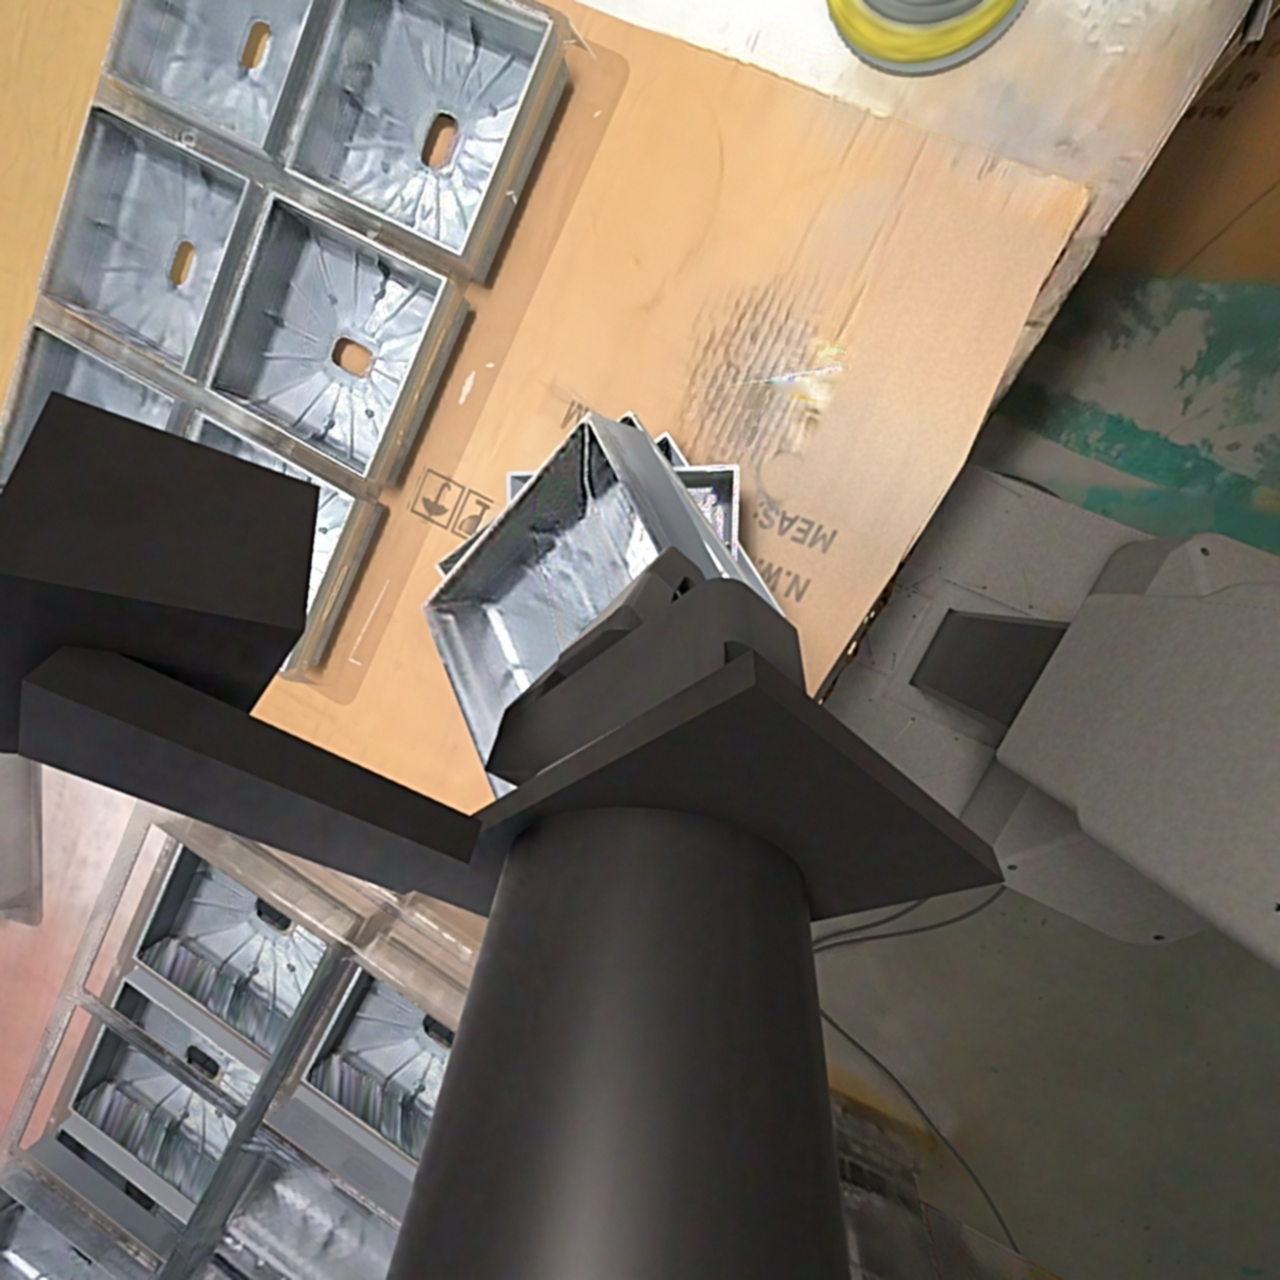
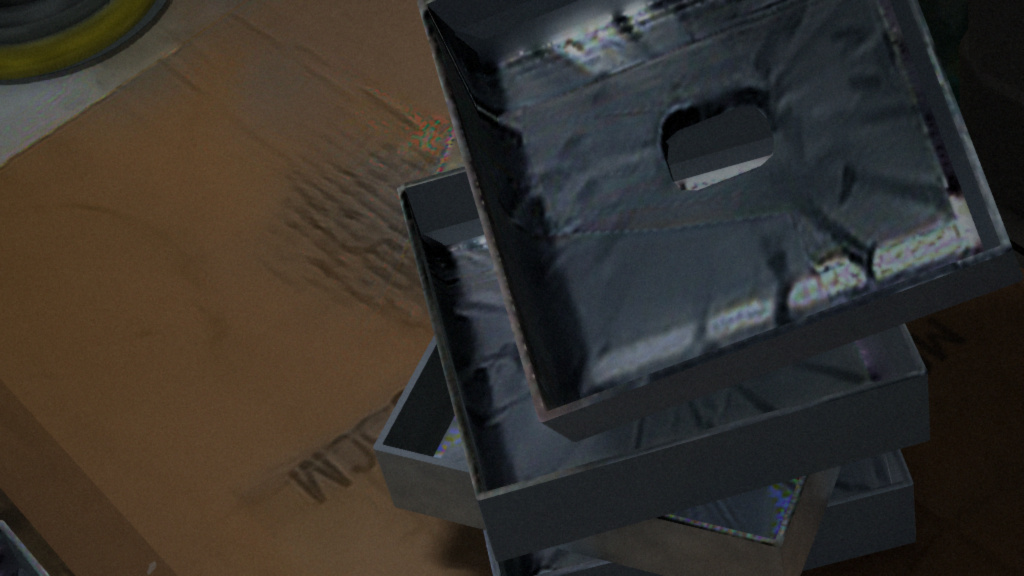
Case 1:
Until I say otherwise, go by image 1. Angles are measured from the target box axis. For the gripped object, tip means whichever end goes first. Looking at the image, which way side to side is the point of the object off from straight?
Right
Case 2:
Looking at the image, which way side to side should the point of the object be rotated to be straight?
Left
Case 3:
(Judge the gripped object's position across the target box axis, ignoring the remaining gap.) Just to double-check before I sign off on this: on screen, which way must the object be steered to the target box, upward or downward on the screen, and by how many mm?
Upward, 25 mm
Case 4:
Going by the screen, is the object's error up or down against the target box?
The error is down on the screen.
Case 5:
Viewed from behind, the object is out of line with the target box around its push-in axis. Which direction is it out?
Clockwise
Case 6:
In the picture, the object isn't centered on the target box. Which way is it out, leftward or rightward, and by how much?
Rightward, 13 mm
